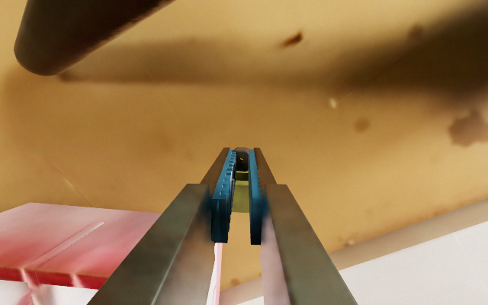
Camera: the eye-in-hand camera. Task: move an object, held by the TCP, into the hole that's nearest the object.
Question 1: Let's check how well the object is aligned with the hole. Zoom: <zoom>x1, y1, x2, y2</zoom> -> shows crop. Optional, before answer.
<zoom>190, 120, 290, 220</zoom>
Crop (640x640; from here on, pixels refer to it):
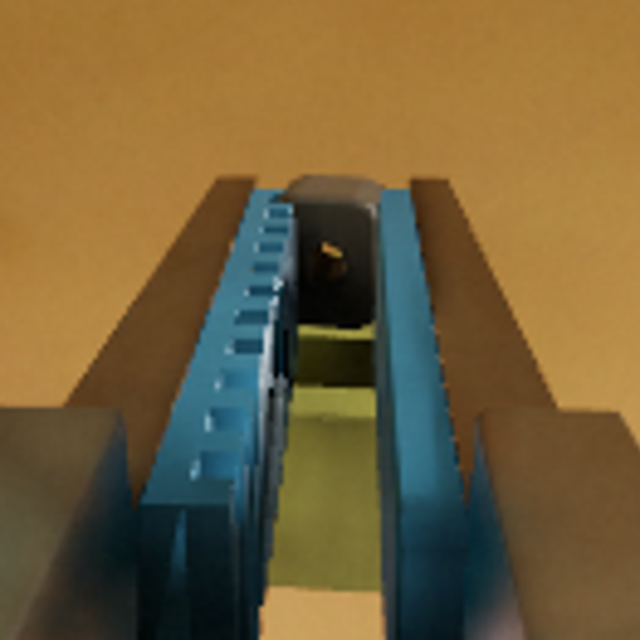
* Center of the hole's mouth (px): (328, 361)
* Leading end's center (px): (331, 313)
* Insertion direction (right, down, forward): [-0.03, 0.84, 0.54]
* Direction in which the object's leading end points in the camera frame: [0.00, 0.94, 0.33]
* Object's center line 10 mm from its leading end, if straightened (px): (333, 223)
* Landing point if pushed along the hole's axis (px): (329, 405)
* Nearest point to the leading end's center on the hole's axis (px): (330, 271)

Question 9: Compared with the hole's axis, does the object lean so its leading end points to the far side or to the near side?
Near side

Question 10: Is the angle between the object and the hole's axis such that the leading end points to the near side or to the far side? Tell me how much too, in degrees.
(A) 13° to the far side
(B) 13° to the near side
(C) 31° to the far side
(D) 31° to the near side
B

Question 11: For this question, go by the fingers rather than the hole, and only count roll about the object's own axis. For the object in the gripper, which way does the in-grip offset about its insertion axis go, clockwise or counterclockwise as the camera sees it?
clockwise

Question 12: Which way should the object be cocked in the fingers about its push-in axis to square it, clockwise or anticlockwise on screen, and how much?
anticlockwise, 8°

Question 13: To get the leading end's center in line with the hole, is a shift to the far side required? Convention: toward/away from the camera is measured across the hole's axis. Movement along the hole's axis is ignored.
Yes

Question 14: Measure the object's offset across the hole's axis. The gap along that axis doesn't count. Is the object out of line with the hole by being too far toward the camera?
Yes
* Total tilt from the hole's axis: 13°
